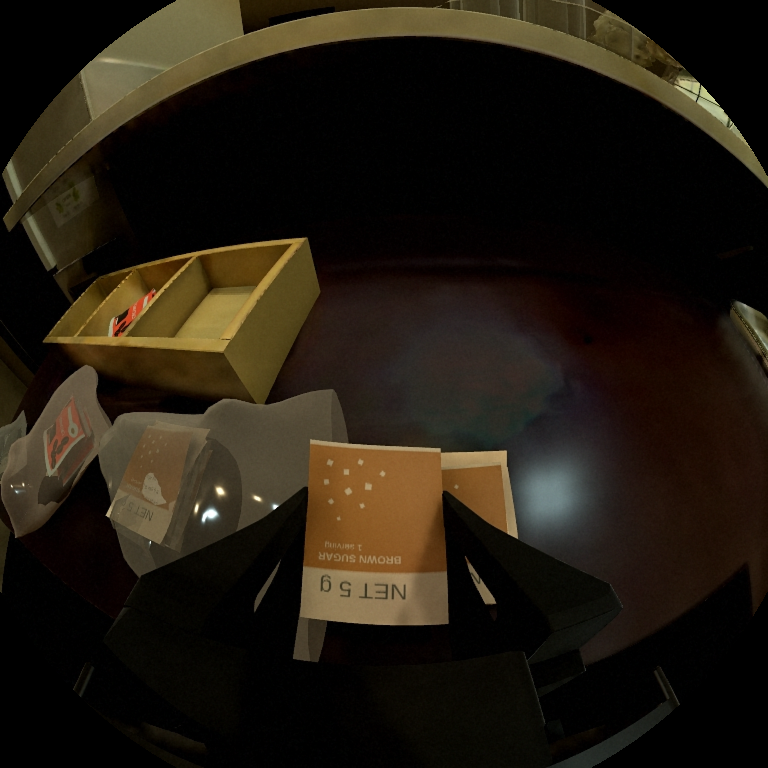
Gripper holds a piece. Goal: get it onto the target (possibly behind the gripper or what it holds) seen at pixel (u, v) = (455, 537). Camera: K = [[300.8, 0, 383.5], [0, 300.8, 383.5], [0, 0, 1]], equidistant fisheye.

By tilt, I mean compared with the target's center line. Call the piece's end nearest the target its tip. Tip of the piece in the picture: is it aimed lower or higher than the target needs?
higher

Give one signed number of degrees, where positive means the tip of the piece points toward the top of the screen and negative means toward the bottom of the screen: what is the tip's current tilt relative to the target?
4

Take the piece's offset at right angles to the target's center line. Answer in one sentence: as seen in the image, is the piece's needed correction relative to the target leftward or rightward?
Its needed correction is rightward.

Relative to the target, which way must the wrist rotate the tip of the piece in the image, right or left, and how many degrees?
Right, 5 degrees
